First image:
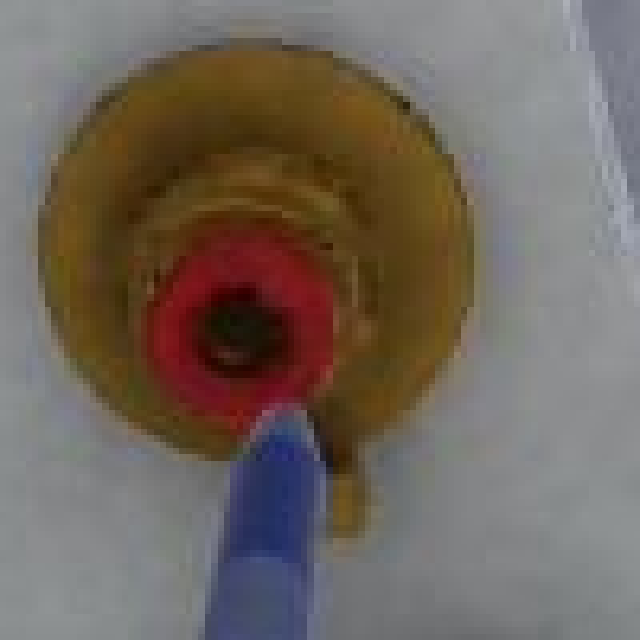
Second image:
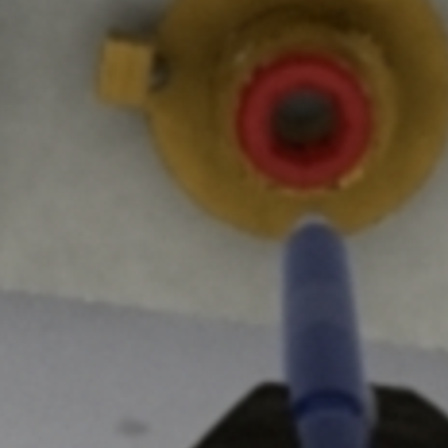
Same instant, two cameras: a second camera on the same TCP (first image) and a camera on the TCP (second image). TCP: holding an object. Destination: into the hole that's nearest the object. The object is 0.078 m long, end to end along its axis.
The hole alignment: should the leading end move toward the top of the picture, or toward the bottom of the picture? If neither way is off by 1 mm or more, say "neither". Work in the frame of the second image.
Up
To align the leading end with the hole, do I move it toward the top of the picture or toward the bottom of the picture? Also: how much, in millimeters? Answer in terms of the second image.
7.2 mm up
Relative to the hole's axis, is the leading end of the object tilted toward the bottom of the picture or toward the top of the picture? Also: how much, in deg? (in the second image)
1° up
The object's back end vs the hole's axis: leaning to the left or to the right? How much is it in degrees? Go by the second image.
0°
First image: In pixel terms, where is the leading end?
(285, 419)
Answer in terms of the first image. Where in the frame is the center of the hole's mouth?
(236, 338)
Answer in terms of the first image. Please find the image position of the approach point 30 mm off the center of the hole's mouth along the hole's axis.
(197, 496)
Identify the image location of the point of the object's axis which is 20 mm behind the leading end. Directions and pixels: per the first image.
(268, 539)
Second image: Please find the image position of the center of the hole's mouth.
(304, 124)
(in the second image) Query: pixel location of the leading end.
(312, 227)
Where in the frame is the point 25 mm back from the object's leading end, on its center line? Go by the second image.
(318, 299)
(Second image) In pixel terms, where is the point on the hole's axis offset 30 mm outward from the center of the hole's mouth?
(311, 183)
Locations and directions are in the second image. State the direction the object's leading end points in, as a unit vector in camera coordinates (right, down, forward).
[-0.02, -0.29, 0.96]
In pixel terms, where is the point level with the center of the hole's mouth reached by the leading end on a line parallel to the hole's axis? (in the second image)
(307, 178)
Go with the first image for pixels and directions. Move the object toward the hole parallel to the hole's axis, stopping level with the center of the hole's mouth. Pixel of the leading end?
(306, 306)
